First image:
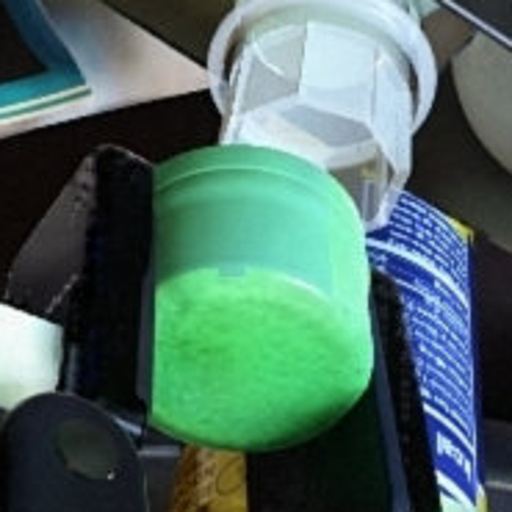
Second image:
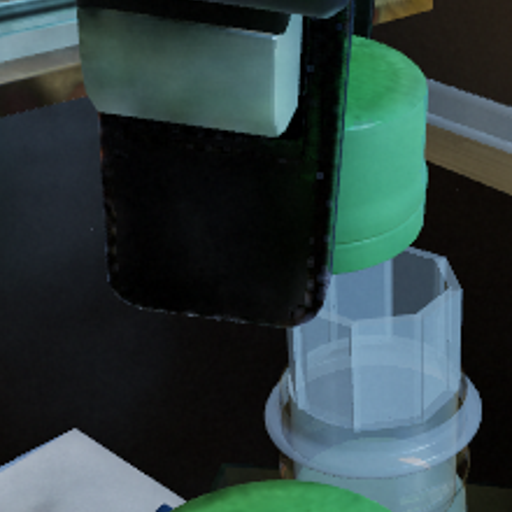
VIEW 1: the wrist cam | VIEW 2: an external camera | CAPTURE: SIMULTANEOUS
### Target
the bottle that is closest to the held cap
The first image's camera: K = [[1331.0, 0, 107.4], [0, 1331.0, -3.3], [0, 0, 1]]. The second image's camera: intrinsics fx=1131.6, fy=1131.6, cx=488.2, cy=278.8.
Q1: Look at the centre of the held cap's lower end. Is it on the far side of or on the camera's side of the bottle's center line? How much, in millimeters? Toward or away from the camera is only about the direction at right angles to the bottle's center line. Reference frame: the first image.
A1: Far side, 5 mm
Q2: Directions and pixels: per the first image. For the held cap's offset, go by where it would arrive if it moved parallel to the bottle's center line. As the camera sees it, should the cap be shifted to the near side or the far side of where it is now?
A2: the near side
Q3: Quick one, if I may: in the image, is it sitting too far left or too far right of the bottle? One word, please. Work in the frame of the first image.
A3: left
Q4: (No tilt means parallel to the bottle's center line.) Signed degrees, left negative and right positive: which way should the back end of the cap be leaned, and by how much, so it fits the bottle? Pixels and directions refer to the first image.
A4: -6.6°
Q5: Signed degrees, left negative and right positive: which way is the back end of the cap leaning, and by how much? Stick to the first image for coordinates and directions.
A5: +6.6°
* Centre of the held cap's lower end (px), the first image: [238, 241]
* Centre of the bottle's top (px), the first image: [308, 173]
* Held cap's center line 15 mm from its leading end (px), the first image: [238, 349]
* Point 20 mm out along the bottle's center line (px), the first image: [294, 309]
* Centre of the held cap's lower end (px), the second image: [311, 212]
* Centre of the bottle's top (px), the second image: [371, 281]
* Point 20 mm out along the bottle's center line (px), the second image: [368, 117]
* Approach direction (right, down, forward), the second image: [-0.03, 0.88, 0.48]
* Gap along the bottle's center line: 7 mm
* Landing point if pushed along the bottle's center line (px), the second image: [313, 264]
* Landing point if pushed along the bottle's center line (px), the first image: [245, 199]
